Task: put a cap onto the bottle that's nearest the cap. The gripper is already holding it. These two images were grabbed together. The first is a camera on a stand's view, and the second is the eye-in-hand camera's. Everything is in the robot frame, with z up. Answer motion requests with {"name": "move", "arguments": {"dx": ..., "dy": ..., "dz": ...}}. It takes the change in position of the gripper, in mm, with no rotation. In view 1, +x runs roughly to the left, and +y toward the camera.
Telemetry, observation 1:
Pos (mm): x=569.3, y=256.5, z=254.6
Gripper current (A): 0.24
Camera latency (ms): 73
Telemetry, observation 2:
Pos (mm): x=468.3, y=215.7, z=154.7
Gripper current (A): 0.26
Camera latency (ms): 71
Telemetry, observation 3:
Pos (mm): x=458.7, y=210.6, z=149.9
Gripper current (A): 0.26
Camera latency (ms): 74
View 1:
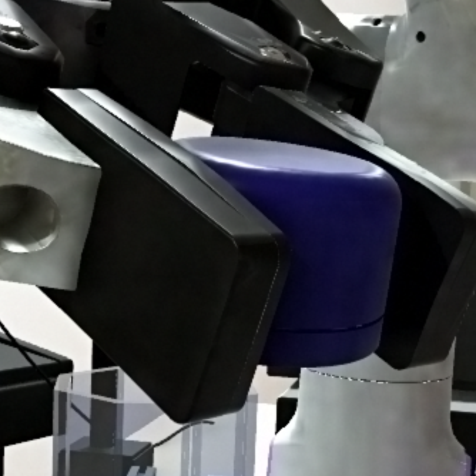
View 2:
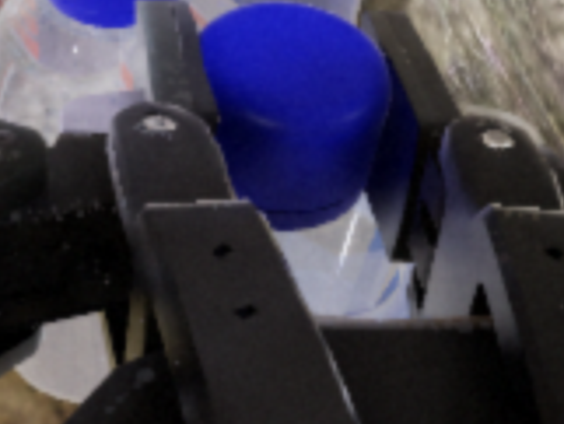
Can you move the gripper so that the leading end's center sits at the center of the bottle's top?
{"name": "move", "arguments": {"dx": 10.6, "dy": 6.7, "dz": -6.3}}
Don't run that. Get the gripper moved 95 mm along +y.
{"name": "move", "arguments": {"dx": 0.0, "dy": 95.0, "dz": 0.0}}
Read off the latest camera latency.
74 ms
